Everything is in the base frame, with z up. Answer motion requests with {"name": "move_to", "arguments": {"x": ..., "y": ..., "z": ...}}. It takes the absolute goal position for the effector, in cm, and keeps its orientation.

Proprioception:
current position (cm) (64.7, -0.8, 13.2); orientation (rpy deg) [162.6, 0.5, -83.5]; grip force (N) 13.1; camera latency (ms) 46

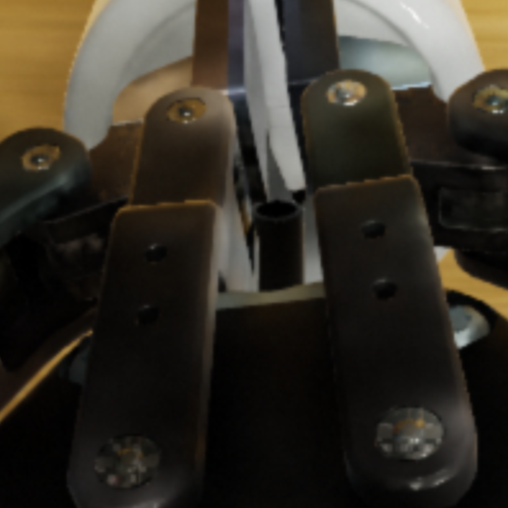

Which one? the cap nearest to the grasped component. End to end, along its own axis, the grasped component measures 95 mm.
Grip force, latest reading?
13.1 N

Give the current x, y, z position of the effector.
(64.7, -0.8, 13.2)
